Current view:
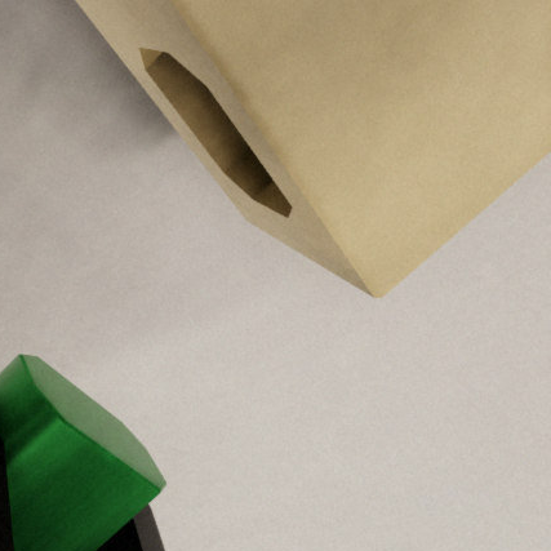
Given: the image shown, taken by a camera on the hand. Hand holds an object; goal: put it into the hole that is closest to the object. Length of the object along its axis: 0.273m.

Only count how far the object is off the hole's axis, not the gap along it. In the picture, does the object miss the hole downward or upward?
It misses downward in the picture.

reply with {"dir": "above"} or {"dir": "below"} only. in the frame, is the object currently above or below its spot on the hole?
{"dir": "below"}

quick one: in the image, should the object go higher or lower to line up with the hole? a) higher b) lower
a

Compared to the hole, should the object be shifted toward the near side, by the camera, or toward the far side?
Toward the far side, 13 mm.

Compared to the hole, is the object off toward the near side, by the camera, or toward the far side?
Toward the near side, 13 mm.

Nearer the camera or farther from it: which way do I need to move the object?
Farther from it.
